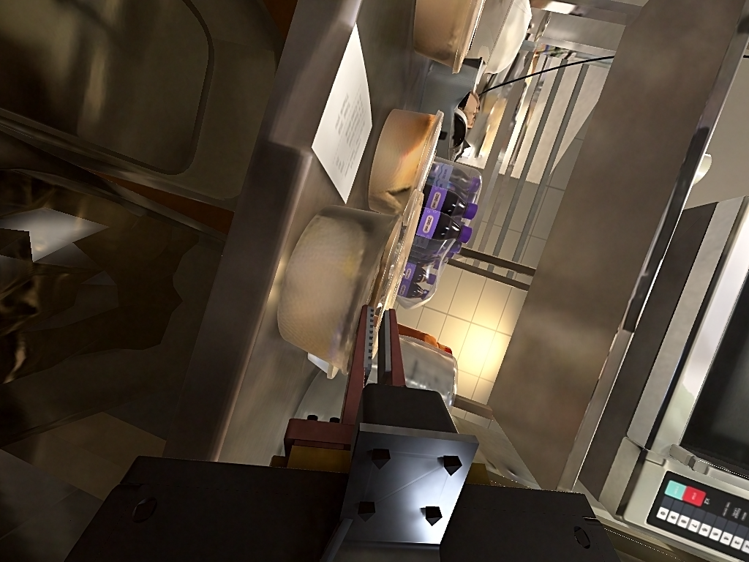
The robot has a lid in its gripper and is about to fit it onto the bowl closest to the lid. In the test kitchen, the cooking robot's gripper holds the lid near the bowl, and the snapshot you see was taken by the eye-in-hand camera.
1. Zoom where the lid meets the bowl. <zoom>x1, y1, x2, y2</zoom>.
<zoom>160, 70, 510, 420</zoom>
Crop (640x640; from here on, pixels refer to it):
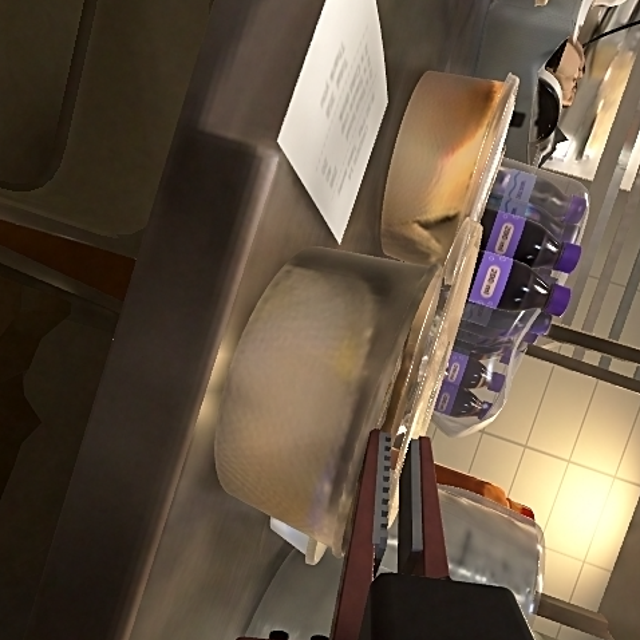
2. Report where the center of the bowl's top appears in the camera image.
(396, 410)
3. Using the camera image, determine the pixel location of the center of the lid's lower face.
(424, 376)
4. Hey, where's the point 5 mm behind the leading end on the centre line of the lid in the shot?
(434, 379)
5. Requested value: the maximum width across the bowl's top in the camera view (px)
312 px
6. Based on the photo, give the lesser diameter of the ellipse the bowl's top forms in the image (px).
25 px
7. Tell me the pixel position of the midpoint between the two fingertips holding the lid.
(394, 453)
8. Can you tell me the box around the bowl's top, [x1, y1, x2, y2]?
[339, 263, 443, 558]
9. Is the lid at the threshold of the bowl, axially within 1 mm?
No
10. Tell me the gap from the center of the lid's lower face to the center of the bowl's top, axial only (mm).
7.7 mm
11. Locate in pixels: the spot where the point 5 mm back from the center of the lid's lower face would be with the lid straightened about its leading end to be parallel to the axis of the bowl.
(434, 379)
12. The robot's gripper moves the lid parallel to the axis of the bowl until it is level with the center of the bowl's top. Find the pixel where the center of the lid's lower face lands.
(409, 371)
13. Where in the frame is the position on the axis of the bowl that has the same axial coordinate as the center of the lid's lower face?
(411, 415)
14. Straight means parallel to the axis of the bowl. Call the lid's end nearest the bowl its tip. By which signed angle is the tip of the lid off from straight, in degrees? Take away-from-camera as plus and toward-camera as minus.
+2°
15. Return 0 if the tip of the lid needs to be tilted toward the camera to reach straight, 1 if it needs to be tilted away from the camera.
0
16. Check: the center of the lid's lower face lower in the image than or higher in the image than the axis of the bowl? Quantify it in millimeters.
Higher, 20.4 mm
